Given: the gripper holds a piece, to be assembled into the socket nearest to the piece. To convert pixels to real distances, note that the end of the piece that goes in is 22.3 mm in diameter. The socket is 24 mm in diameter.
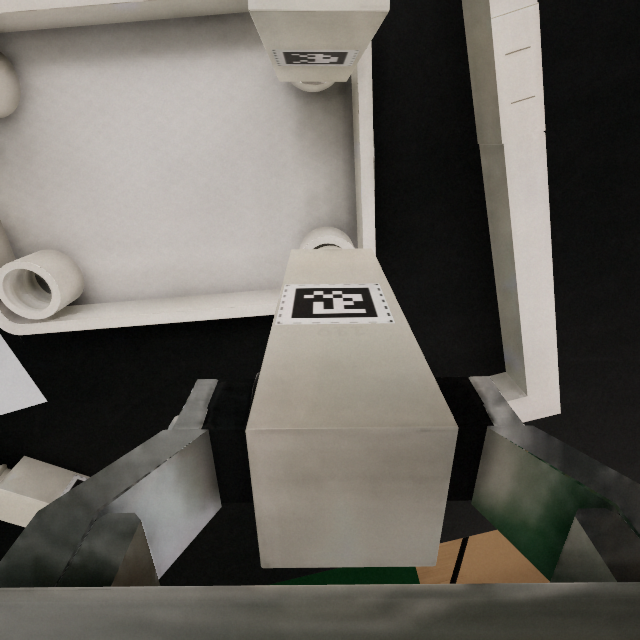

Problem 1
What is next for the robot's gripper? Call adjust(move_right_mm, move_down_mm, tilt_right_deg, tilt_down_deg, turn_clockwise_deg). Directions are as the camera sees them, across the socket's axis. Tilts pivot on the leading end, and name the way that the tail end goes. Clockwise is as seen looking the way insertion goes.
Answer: adjust(0.7, 8.9, 2, -1, 0)

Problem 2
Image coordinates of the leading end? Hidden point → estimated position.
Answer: (329, 267)

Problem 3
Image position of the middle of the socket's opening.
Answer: (327, 266)

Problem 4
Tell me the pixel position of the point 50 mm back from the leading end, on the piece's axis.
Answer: (333, 312)

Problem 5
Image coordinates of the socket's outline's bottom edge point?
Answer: (327, 288)

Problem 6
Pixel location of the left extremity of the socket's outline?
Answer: (304, 266)

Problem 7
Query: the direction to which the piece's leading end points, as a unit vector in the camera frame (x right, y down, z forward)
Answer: [0.00, -0.41, 0.91]

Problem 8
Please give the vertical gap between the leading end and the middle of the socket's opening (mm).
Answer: 33 mm

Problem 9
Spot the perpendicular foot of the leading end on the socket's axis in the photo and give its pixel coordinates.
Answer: (331, 286)

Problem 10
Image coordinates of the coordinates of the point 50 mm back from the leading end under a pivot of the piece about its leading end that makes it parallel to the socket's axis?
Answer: (337, 310)

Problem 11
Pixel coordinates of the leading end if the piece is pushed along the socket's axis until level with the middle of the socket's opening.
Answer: (326, 249)
